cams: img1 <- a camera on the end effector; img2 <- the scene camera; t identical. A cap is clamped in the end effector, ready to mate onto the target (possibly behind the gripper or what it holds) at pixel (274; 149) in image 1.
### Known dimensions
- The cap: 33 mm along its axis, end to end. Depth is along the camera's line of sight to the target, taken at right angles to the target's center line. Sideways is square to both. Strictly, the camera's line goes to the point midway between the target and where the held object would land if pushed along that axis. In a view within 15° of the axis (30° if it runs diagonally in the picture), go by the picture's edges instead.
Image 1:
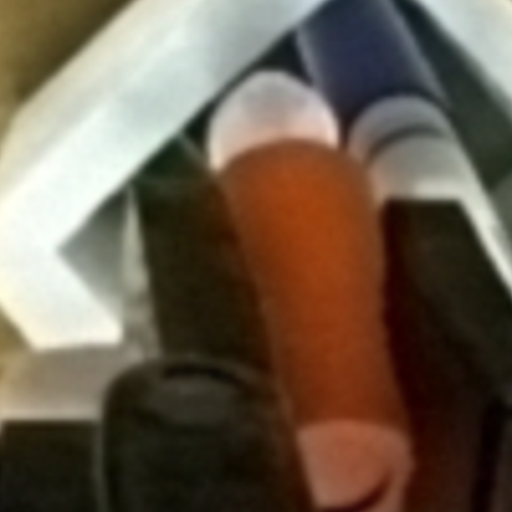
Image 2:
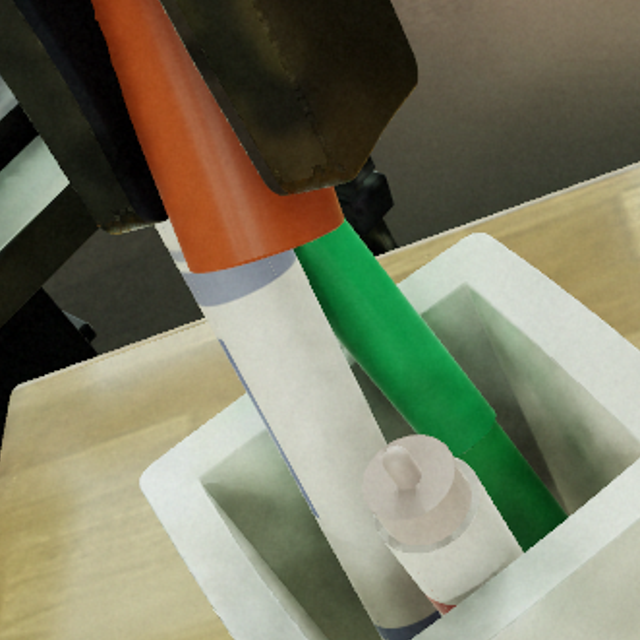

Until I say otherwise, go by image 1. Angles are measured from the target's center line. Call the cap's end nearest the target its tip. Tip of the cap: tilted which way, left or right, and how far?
4.6° to the left
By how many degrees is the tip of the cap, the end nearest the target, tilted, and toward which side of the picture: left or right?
4.6° to the left
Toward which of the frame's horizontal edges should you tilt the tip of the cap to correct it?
Toward the bottom edge
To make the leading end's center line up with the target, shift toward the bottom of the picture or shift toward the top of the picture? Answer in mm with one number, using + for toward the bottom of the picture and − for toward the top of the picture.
0.1
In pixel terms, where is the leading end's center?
[287, 208]
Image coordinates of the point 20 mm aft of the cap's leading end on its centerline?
[314, 366]
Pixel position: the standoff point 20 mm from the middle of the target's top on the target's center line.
[285, 185]
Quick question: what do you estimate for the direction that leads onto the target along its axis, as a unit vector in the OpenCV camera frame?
[0.12, -0.18, 0.98]
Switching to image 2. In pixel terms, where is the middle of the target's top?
[391, 451]
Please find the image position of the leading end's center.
[267, 246]
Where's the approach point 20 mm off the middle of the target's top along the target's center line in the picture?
[316, 330]
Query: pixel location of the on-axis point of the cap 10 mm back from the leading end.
[229, 141]
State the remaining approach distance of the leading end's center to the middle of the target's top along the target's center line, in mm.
31.6 mm
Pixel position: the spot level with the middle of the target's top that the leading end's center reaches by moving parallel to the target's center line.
[394, 452]
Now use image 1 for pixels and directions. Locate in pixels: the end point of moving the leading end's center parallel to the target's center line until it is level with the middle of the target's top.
[269, 147]
